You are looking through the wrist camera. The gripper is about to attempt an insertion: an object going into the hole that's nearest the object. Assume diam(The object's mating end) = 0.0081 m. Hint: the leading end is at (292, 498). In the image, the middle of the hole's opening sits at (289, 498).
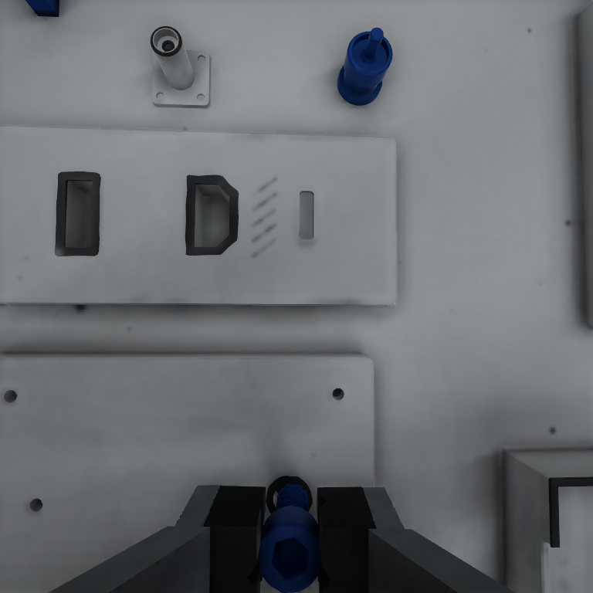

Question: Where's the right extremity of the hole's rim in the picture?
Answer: (304, 497)
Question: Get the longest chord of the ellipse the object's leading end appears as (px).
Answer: 33
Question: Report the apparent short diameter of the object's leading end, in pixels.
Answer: 30
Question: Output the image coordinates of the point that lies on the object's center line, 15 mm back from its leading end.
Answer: (291, 525)
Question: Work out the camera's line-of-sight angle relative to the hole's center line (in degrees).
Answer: 26
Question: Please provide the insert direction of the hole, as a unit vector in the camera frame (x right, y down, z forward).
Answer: [-0.05, 0.05, 1.00]
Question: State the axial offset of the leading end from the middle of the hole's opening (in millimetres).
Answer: 4.4
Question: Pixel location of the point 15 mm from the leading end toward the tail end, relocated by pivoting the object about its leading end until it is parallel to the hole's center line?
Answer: (295, 531)
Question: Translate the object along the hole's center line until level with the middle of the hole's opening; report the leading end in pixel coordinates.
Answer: (291, 490)
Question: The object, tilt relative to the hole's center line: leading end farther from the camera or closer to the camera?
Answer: Farther
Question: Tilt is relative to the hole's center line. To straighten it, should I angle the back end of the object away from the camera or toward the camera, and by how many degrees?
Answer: Away from the camera, 6 degrees
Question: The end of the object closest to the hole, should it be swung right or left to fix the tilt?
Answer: It should be swung left.
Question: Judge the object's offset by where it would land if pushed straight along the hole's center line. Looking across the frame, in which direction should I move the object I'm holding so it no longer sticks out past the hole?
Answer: To the left.
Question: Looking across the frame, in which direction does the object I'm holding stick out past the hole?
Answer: To the right.
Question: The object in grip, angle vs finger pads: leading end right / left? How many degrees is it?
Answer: 0°
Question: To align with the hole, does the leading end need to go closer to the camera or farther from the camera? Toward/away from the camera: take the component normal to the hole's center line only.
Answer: Farther
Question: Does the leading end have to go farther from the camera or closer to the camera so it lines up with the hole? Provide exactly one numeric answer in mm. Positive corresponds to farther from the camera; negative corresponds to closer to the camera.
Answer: 2.3
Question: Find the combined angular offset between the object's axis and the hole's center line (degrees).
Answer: 6
